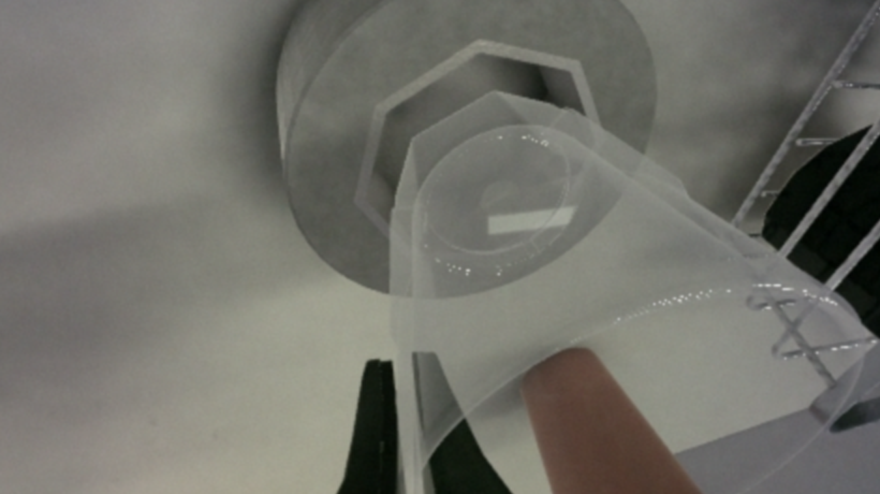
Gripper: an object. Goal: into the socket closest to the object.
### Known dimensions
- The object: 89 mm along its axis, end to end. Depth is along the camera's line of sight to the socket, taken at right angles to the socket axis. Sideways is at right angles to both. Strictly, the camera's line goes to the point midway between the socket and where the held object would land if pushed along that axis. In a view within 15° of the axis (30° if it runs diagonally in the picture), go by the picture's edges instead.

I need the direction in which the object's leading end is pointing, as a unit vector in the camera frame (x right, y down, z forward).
[-0.22, -0.59, 0.77]

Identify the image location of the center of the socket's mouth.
(485, 169)

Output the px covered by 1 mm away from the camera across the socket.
2.3

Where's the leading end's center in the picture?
(496, 191)

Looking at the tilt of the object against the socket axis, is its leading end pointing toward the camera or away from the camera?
Away

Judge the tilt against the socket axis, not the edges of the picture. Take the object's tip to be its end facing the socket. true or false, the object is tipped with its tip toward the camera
false

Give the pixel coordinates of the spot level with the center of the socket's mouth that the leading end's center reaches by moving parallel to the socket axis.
(485, 171)

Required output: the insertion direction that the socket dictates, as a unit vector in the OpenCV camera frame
[-0.30, -0.64, 0.71]

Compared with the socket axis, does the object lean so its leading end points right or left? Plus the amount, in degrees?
Right, 2 degrees

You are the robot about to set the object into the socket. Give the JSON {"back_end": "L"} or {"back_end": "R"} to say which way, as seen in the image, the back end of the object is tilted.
{"back_end": "L"}
